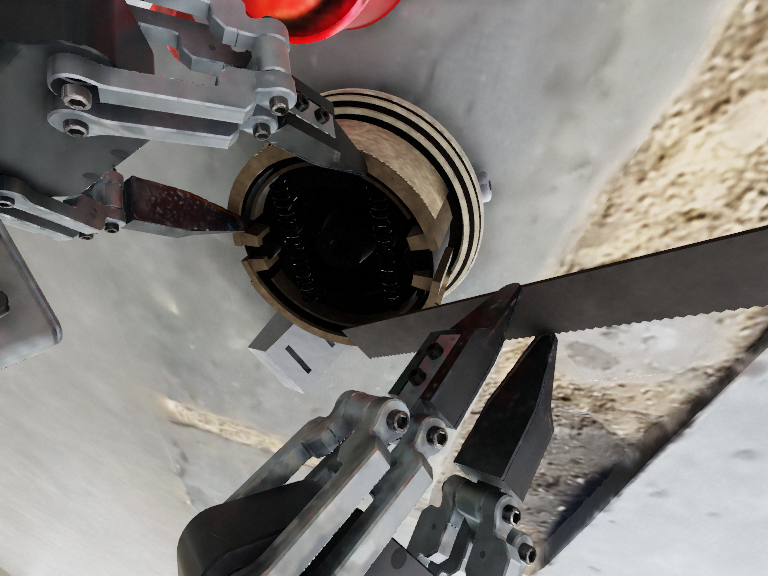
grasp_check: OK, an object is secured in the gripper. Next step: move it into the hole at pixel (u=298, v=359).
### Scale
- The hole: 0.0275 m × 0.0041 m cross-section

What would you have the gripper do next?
Tilt the object's back end 10 degrees toward the bottom of the picture and 3 degrees to the near side, pivoting on its leading end. Roll it 4 degrees clockwise, as seen from its back end. Move the object 16.5 mm toward the bottom of the picture and 5.6 mm to the far side. Then push it straight in.
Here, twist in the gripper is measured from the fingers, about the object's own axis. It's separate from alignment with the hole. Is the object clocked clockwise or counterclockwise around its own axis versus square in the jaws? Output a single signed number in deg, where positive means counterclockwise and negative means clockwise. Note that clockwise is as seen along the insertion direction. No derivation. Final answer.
3
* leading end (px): [356, 343]
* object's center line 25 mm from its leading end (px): [384, 338]
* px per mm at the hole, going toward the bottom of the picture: 1.4
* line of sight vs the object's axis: 36 degrees
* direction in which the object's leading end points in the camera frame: [-0.63, 0.21, 0.75]
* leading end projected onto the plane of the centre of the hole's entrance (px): [296, 336]
